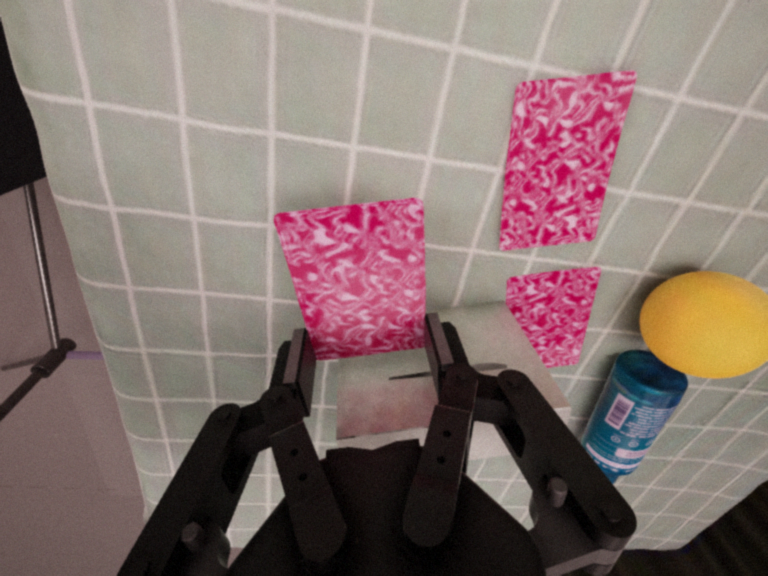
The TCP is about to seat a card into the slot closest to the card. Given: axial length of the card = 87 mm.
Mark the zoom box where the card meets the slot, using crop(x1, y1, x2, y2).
crop(190, 100, 620, 530)
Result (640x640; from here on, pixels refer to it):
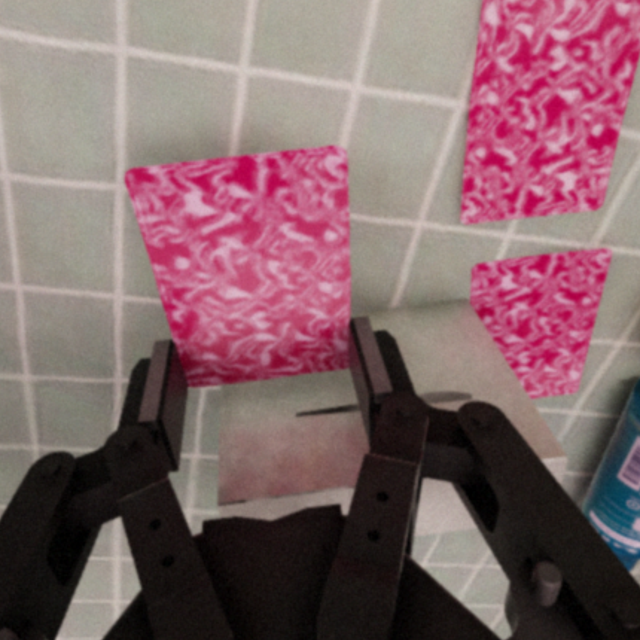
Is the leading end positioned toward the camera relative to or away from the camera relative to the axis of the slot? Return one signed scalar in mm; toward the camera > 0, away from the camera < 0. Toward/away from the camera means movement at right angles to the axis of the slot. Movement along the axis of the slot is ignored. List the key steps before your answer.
Leading end at (269, 379), slot at (382, 402)
Gap along the axis ≈ 11.7 mm
Pushed straight in, it lands at (273, 402)
Its miss has a component of 7.5 px away from the camera
Scale that way ≈ 2.08 px/mm
Offset = 7.5 / 2.08 = 3.6 mm
So: -3.6
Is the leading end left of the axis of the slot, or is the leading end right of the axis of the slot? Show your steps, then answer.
Leading end at (269, 379), slot at (382, 402)
Gap along the axis ≈ 11.7 mm
Pushed straight in, it lands at (273, 402)
Its miss has a component of 108.9 px left
Scale that way ≈ 2.8 px/mm
Offset = 108.9 / 2.8 = 38.9 mm
So: left
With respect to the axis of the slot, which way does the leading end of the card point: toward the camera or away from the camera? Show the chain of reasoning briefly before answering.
If it were straight, the card would be seen about 46° from end-on
It's seen about 39° from end-on
Its rear end leans 46 - 39 = 7° toward the camera, so its leading end points away from the camera
So: away
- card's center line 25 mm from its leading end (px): (262, 329)
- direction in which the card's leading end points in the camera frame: [0.07, 0.75, 0.65]
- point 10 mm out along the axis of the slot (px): (382, 382)
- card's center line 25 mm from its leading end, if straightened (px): (261, 323)
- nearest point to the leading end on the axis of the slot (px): (382, 378)
